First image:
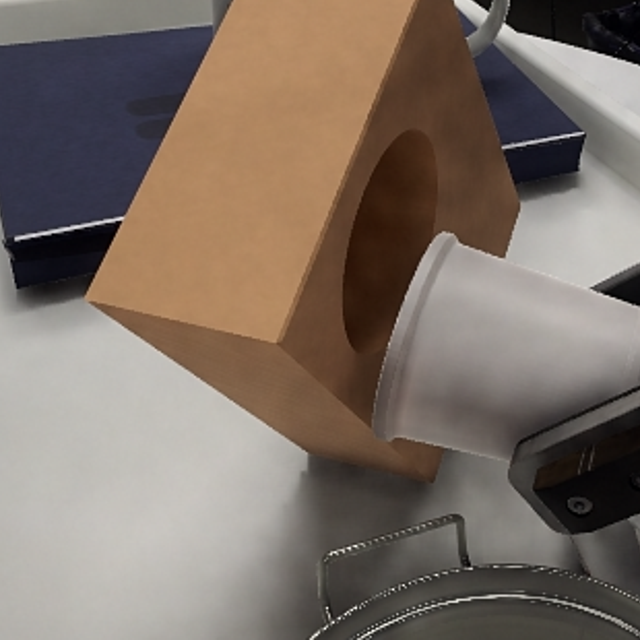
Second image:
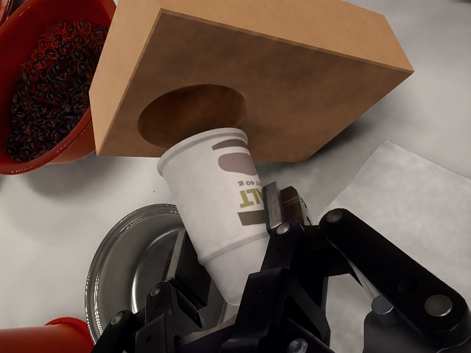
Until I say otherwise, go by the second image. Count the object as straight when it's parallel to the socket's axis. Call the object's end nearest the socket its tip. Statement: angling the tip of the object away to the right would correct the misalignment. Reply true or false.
true

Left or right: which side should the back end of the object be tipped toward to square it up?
Left

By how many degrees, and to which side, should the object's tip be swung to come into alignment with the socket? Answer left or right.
7 degrees, right

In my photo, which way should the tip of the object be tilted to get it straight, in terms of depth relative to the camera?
Away from the camera

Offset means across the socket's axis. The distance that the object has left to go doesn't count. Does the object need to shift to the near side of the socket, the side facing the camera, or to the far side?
near
